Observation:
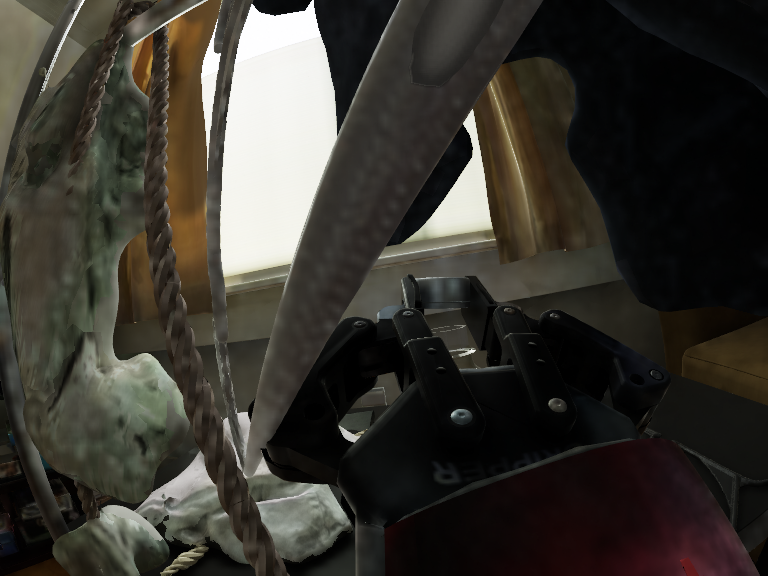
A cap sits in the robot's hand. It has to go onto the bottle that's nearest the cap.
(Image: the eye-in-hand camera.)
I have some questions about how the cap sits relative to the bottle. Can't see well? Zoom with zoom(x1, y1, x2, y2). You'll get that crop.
zoom(390, 260, 490, 360)
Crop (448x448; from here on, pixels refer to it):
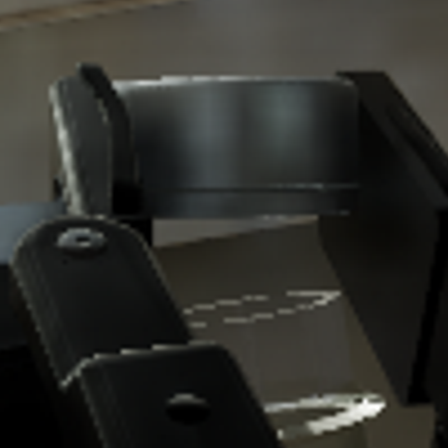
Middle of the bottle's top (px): (244, 308)
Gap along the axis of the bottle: 12 mm
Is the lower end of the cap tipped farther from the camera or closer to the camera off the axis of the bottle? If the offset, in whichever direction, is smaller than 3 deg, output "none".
none
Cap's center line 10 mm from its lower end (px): (230, 119)
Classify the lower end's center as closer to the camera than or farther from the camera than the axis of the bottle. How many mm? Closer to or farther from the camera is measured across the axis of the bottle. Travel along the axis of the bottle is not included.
Can't tell exactly from this view: somewhere between 19 mm closer and 2 mm farther. I'd look again from closer, or from another side.
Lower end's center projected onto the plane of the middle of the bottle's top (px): (247, 320)
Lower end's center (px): (231, 210)
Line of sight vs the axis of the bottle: 84 deg
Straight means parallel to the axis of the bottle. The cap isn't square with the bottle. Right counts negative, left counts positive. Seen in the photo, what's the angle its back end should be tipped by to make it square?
8°
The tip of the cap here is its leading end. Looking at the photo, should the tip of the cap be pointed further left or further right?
It should be pointed further right.
